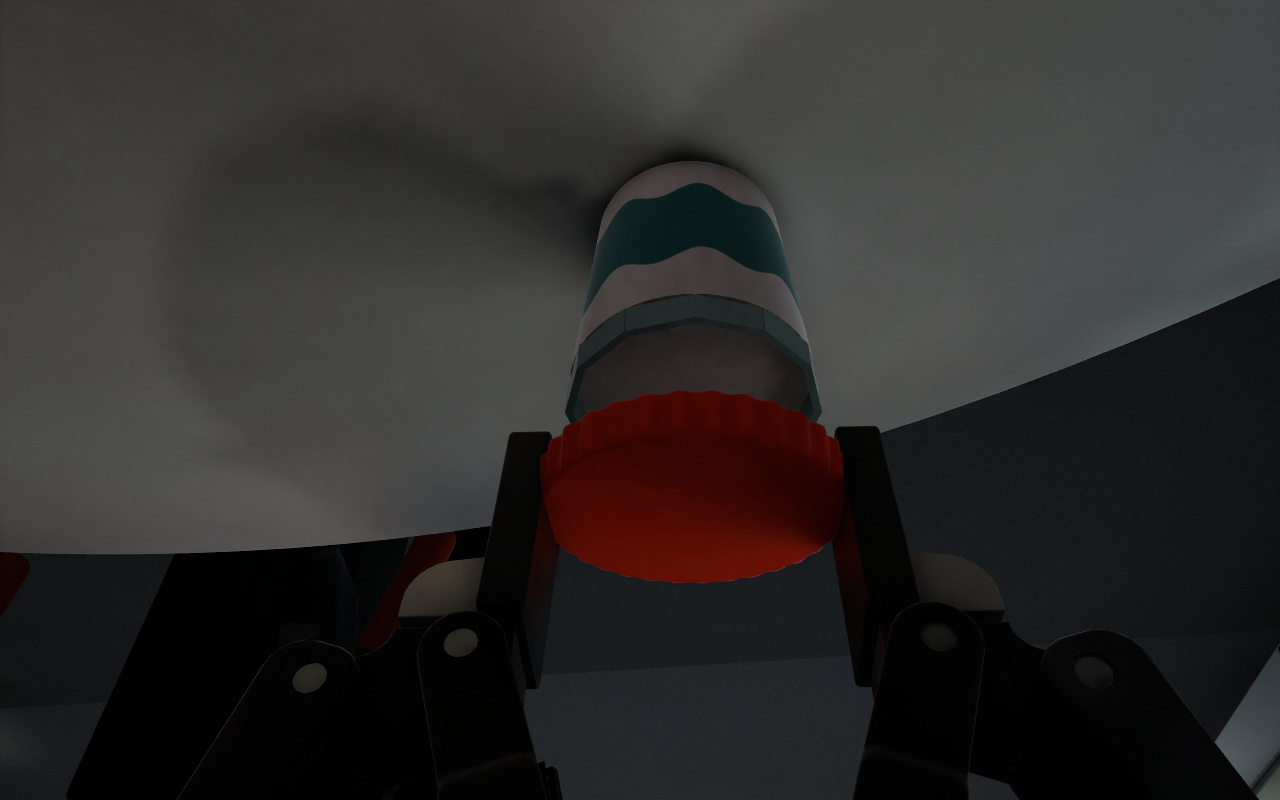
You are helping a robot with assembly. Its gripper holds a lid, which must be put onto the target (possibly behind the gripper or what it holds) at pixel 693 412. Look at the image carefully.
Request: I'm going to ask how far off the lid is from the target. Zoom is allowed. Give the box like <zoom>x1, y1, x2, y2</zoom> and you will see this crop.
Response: <zoom>410, 150, 960, 700</zoom>
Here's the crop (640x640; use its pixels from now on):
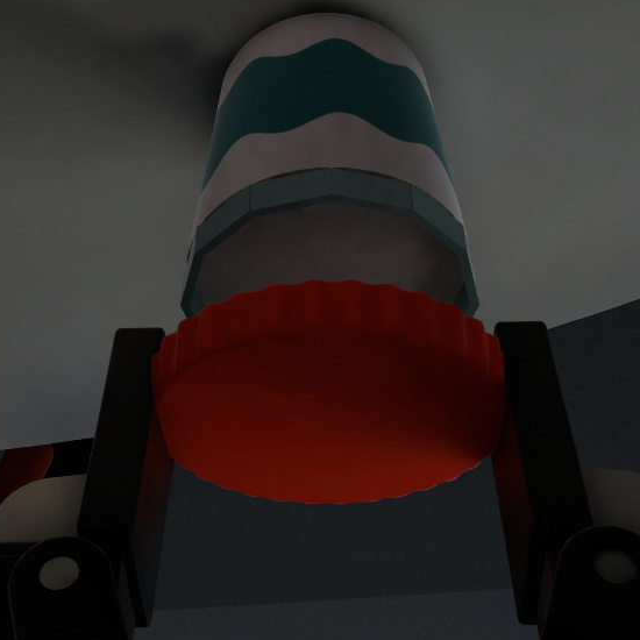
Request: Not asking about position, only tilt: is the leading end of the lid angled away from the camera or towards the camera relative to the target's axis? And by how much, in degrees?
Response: 7° towards
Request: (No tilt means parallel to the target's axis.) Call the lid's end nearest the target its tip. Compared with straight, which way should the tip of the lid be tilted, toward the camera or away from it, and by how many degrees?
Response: Away from the camera, 7°
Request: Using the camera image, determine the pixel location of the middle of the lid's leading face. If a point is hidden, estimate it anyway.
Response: (327, 381)
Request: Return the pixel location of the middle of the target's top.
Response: (329, 305)
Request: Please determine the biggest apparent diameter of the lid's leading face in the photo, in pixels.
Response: 360
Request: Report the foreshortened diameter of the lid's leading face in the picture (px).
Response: 186
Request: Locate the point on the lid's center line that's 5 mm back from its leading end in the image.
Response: (328, 411)
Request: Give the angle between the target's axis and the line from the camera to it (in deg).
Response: 48
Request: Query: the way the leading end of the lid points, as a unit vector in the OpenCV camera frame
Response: [0.02, -0.81, 0.58]
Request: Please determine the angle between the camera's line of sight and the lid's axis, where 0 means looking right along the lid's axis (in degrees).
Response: 59
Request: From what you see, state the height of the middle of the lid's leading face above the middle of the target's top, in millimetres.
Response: 14.7
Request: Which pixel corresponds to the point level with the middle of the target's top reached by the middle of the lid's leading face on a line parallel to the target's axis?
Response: (326, 306)
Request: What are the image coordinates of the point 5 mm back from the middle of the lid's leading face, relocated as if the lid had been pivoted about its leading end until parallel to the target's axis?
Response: (328, 409)
